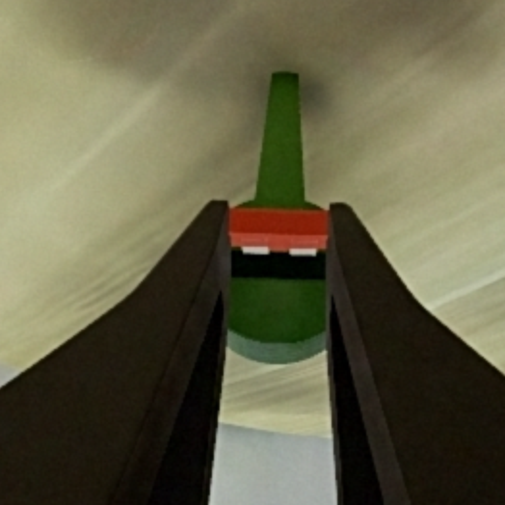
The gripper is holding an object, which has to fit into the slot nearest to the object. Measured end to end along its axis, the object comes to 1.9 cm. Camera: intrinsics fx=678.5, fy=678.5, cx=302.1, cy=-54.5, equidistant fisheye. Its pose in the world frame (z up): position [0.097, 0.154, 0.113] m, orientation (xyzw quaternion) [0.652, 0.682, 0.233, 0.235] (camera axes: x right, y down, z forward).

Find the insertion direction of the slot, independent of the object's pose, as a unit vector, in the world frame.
[1.00, 0.02, 0.00]
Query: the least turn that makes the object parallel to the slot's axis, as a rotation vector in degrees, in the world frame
[0, -10, 0]
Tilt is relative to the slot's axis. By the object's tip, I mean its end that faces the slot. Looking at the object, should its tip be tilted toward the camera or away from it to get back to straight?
toward
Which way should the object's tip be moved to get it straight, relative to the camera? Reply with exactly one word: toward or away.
toward
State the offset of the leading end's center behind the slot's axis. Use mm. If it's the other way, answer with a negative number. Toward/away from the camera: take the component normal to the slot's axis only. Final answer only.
-0.2
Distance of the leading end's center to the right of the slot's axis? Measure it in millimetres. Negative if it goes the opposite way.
0.4
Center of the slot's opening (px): (277,265)
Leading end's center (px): (279,252)
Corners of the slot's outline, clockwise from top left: (227,250), (328,253), (328,279), (225,276)
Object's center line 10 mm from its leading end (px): (279,237)
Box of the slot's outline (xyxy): [225, 250, 328, 279]
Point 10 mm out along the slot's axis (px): (276,243)
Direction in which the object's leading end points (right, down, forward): [-0.02, 0.66, 0.75]
